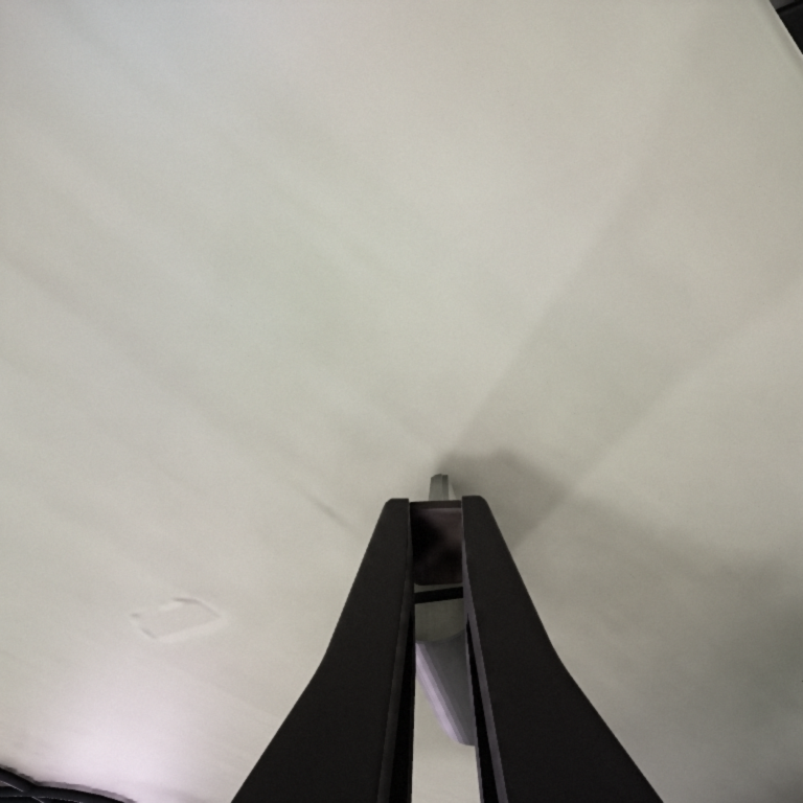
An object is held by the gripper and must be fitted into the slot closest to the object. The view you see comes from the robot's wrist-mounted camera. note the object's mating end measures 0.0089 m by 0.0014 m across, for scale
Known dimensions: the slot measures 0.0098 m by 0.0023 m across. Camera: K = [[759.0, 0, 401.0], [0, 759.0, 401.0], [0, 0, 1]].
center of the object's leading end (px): [439, 581]
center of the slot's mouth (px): [434, 595]
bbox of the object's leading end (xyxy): [413, 577, 465, 585]
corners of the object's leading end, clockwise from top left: [413, 578], [465, 577], [465, 584], [413, 585]
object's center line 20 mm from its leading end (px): [433, 505]
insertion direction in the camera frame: [0.28, 0.75, 0.60]
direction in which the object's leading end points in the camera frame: [0.08, 0.71, 0.70]
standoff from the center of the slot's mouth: 3.7 mm
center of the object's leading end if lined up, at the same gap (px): [429, 582]
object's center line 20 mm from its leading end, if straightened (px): [405, 497]
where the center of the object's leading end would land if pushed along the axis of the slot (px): [444, 595]

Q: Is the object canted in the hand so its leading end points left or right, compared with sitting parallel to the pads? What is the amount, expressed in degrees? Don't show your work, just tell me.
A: right, 1°

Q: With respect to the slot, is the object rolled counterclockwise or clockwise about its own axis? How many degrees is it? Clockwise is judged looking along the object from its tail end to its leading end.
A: counterclockwise, 1°

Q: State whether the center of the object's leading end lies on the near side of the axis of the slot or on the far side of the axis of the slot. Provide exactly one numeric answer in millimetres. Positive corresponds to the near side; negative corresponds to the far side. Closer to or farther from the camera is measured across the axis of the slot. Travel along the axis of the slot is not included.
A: 0.7

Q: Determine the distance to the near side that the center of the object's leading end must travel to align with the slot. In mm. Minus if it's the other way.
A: -0.7

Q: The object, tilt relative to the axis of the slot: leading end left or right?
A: left

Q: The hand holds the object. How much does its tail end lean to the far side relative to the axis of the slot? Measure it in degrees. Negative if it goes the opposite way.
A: -9

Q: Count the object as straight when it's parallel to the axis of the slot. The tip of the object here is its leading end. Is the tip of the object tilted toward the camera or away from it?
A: away

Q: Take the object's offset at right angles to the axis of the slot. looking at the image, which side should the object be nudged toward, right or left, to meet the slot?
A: left

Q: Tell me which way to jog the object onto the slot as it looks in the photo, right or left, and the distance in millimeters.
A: Left, 1.6 millimeters
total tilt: 13°
